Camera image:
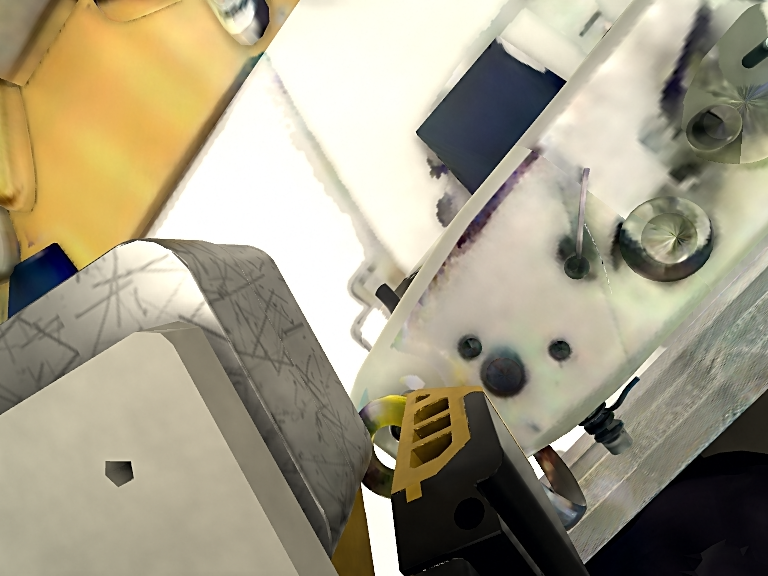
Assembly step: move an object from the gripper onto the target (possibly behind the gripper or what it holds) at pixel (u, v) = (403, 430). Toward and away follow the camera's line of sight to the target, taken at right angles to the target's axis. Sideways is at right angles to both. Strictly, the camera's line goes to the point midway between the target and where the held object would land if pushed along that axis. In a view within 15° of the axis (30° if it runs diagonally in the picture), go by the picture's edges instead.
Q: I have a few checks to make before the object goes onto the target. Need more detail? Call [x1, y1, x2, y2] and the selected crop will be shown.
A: [330, 390, 470, 530]
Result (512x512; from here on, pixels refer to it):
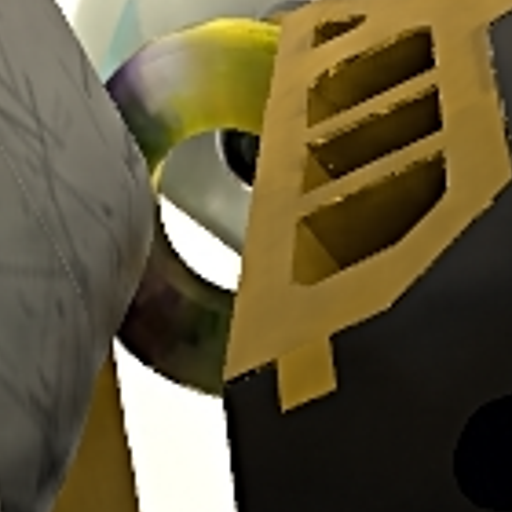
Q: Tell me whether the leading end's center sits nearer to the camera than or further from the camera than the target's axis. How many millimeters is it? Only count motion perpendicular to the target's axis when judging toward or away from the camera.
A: 2.5 mm further
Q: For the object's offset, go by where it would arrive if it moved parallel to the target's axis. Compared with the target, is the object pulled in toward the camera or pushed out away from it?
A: Pushed out
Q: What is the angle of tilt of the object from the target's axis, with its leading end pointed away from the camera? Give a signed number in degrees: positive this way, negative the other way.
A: 0
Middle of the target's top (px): (267, 148)
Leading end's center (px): (239, 200)
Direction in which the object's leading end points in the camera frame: [0.21, -0.03, 0.98]
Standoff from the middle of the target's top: 9.0 mm
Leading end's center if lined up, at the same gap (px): (252, 180)
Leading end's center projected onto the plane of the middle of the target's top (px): (255, 168)
